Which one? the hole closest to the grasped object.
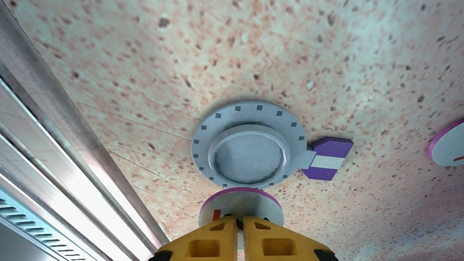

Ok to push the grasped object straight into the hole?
Not yet. Swing the grasped object's rear end 8° away from the camera, pivoting on its leading end. Move the grasped object 6 mm right and 6 mm towards the camera. Then guide it straight in.
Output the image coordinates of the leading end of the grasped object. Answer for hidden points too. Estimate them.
[240, 217]
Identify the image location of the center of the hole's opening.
[249, 162]
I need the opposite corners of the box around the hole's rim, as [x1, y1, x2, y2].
[214, 134, 285, 185]
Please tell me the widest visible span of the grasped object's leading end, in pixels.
83 px
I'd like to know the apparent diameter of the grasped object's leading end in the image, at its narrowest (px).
57 px
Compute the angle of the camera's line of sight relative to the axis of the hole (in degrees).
44°
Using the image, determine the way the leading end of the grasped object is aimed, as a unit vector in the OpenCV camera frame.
[0.00, -0.45, 0.89]
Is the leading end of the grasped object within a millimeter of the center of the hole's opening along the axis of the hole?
no
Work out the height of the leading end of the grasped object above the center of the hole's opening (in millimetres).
31 mm
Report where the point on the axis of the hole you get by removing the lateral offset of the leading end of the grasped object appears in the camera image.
[254, 209]
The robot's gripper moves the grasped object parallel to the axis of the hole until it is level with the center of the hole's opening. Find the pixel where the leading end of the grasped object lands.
[239, 170]
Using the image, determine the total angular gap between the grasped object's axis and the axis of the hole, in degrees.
8°
